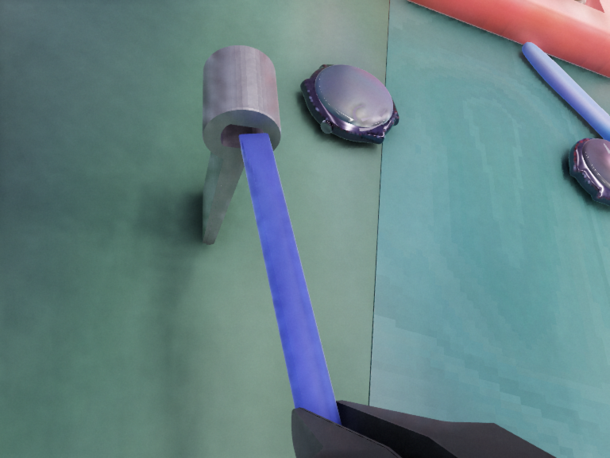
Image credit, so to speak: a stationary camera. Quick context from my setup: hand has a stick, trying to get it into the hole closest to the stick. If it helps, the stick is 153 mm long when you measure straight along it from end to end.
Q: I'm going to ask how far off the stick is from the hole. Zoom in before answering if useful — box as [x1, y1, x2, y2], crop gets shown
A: [190, 80, 320, 210]
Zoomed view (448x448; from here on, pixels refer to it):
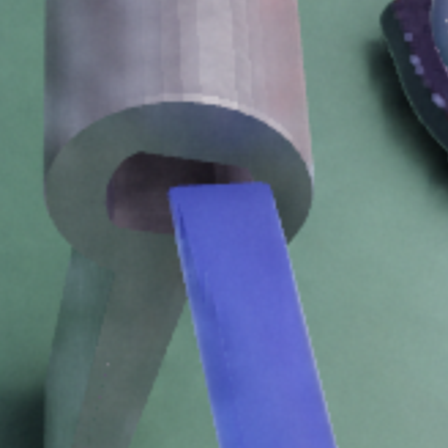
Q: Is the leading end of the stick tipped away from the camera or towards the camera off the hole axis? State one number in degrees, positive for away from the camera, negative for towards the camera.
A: 1
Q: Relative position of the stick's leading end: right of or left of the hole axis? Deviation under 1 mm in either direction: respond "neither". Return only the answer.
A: Right
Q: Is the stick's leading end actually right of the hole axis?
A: Yes
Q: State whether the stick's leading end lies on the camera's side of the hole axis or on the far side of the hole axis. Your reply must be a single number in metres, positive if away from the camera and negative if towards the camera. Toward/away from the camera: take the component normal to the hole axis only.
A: -0.0044
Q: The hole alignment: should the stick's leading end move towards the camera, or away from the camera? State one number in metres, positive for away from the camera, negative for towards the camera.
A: 0.0044
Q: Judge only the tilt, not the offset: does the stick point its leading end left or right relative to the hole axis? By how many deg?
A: Left, 7°
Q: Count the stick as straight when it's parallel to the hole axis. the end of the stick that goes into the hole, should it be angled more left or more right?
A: right
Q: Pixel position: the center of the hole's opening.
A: (180, 197)
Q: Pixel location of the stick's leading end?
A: (218, 186)
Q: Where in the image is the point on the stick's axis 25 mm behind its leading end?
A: (276, 440)
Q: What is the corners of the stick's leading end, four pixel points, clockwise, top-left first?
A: (167, 183), (270, 178), (268, 189), (166, 195)
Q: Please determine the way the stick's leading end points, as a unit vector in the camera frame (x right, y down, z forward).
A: [-0.22, -0.83, 0.51]
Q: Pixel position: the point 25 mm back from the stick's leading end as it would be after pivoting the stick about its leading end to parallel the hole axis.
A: (233, 447)
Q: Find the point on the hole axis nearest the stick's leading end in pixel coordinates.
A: (181, 224)
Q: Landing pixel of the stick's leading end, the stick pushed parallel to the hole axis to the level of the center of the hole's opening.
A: (216, 160)
